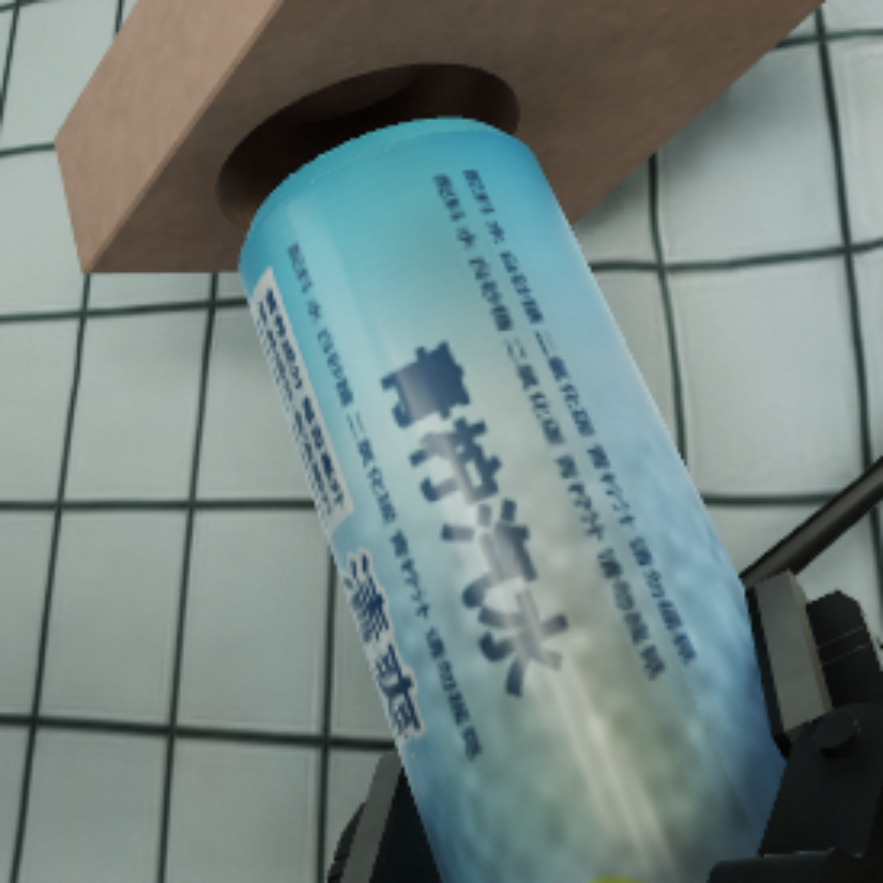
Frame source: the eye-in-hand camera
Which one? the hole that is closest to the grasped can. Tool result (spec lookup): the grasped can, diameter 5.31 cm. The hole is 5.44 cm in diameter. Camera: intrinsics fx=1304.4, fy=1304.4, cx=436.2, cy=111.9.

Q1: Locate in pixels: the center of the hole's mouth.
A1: [371, 158]
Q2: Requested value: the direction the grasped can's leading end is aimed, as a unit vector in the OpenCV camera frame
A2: [-0.36, -0.80, 0.47]
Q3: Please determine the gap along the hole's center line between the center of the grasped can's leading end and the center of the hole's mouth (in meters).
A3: 0.0079
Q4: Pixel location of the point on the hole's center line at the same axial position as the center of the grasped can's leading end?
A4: [384, 197]
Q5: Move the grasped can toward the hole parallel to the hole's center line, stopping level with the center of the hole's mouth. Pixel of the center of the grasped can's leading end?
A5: [367, 158]
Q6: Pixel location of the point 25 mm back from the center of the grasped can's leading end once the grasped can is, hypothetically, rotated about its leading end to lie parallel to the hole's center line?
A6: [426, 329]
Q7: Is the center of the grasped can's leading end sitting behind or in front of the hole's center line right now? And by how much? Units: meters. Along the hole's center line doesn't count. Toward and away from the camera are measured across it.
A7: 0.0003 m in front
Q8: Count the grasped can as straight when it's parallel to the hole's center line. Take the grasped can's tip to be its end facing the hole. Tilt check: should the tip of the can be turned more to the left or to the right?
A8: right
